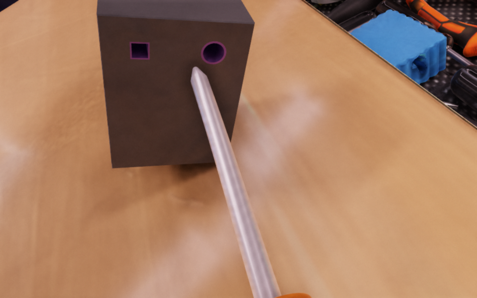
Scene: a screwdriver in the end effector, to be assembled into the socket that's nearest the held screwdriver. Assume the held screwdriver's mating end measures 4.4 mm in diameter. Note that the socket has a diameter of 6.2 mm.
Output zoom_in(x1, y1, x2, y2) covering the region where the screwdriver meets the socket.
zoom_in(110, 0, 280, 170)
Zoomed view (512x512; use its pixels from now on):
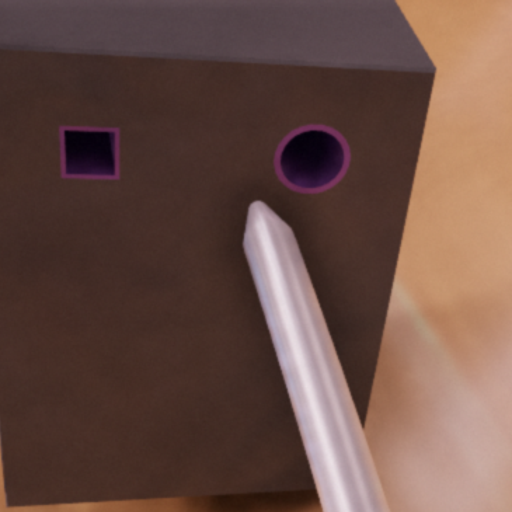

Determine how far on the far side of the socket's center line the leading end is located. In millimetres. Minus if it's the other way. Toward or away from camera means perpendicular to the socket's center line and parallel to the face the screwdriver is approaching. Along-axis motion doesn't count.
-3.7

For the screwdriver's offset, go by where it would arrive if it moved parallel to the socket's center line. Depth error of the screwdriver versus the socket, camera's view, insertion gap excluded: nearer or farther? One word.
nearer

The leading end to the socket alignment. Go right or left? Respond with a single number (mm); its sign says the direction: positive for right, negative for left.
6.1

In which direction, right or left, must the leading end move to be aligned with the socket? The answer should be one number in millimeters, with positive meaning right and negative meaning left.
6.1

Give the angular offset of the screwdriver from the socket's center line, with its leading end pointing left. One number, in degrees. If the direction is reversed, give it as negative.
1

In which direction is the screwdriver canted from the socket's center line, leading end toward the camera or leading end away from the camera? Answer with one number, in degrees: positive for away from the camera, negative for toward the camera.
-8

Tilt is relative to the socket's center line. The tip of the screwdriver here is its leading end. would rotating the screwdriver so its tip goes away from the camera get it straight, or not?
yes

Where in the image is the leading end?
(257, 208)

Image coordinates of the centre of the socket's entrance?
(312, 159)

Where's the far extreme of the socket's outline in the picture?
(320, 186)

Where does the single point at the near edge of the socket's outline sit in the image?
(303, 131)

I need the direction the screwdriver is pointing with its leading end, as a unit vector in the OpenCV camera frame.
[-0.28, -0.76, 0.58]

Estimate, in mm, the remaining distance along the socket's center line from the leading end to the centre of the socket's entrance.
10.7 mm

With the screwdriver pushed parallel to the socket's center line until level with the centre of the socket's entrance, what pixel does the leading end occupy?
(239, 146)

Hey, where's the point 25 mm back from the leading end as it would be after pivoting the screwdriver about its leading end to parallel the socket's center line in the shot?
(312, 395)
